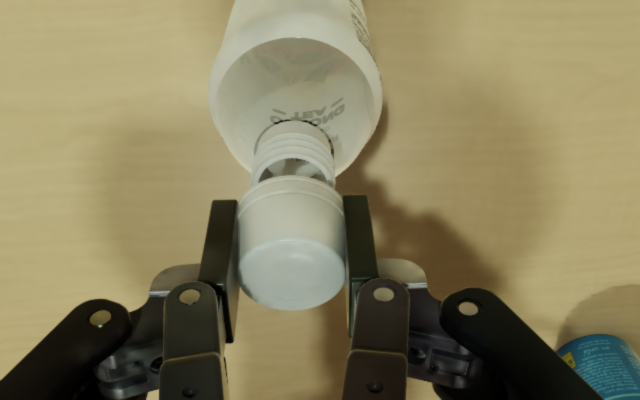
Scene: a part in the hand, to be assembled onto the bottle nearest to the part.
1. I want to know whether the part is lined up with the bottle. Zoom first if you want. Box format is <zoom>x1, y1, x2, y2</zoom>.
<zoom>210, 120, 390, 300</zoom>
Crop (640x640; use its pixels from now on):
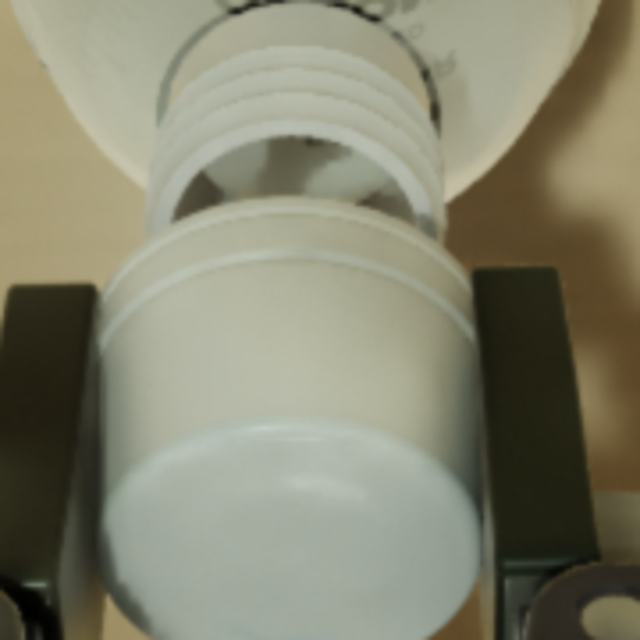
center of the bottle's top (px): (294, 242)
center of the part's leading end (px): (290, 345)
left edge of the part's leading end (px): (89, 341)
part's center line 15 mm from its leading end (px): (290, 480)
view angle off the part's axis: 44°
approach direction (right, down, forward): [-0.02, -0.56, 0.83]
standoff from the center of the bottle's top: 15.2 mm
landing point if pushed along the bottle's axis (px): (294, 243)
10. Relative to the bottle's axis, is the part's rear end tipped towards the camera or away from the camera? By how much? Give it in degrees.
8° away
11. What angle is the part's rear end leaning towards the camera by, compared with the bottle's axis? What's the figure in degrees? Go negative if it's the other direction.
-8
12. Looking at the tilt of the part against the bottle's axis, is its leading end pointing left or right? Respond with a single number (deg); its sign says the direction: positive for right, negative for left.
-1
